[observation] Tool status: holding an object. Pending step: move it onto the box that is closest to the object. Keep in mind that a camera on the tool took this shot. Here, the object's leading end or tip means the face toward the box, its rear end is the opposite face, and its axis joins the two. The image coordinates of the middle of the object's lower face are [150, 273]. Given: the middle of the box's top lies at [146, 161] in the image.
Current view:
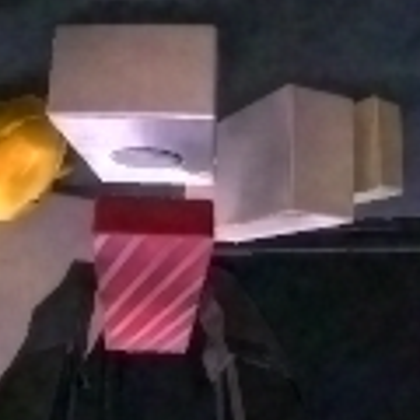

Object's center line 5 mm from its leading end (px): [149, 290]
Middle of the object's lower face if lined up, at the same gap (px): [141, 272]
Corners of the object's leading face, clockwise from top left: [94, 193], [215, 198], [186, 324], [107, 322]
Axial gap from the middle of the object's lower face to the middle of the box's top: 29 mm
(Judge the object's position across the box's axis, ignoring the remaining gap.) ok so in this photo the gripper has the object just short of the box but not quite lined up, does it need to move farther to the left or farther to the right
farther to the left
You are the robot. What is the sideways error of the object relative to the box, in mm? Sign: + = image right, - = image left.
+2 mm
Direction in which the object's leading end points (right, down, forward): [0.02, -0.89, 0.46]
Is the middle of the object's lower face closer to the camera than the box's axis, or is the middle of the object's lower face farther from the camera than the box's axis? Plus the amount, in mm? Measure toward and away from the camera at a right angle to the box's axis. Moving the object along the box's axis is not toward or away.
Can't tell exactly from this view: probably between 1 mm closer and 16 mm farther. A closer look or another angle would help.
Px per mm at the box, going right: 3.8
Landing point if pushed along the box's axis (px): [155, 163]
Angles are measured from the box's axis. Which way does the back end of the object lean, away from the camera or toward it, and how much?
Toward the camera, 22 degrees.
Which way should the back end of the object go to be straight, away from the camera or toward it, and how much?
Away from the camera, 22 degrees.
